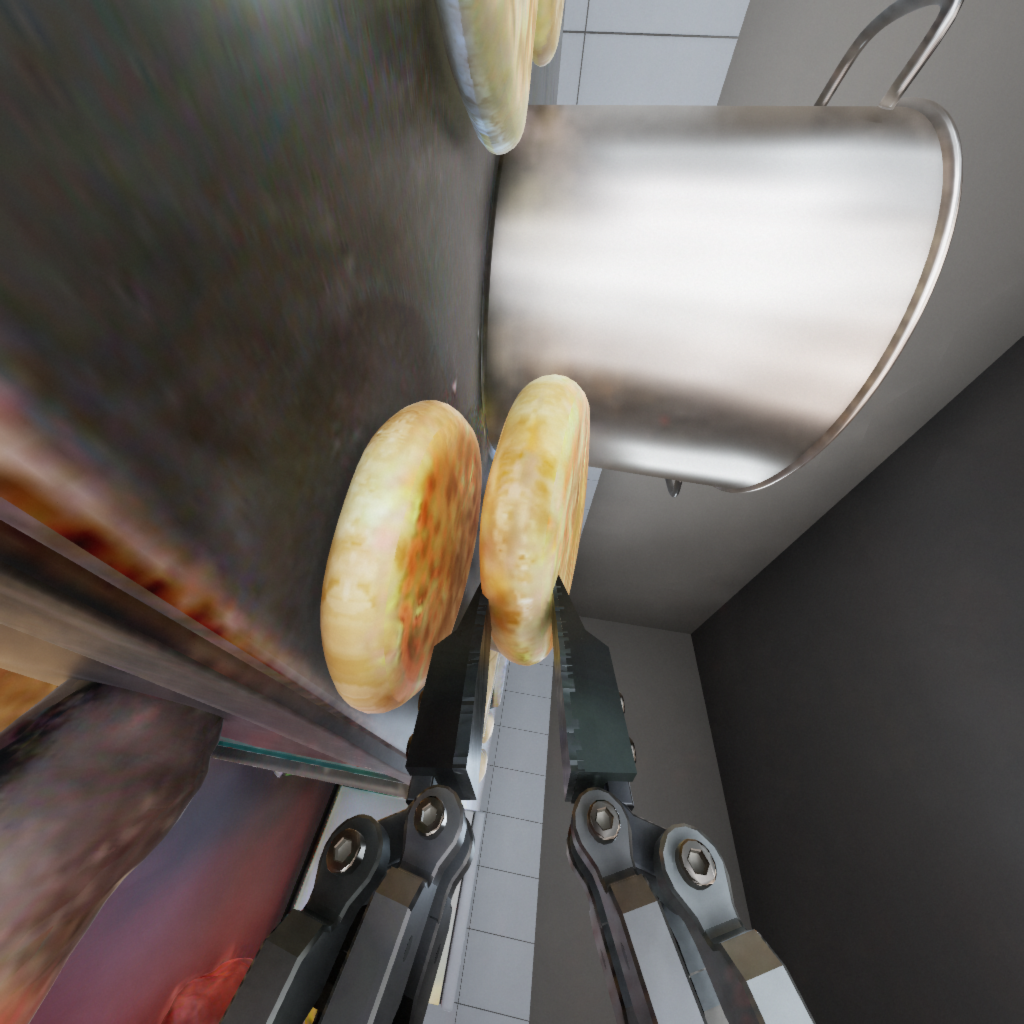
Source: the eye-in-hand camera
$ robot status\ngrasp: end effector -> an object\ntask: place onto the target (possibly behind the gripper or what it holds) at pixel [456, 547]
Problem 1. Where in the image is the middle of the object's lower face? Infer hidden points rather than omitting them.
(521, 513)

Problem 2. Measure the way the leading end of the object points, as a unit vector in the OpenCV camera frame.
[-0.96, -0.12, 0.27]

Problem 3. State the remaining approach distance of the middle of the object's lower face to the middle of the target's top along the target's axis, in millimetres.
24.5 mm

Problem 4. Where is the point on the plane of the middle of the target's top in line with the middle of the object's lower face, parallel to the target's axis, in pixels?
(468, 505)

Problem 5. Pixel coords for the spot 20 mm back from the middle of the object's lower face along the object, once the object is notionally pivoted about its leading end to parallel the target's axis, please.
(565, 519)

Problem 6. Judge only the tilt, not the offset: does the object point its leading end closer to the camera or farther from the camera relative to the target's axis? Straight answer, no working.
Farther

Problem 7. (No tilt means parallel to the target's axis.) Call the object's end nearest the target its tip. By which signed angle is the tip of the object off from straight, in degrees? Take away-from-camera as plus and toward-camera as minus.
+12°

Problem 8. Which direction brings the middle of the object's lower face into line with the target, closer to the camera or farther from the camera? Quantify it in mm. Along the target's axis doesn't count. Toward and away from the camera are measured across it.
Closer, 11.6 mm

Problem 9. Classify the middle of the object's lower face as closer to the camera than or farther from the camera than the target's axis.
Farther
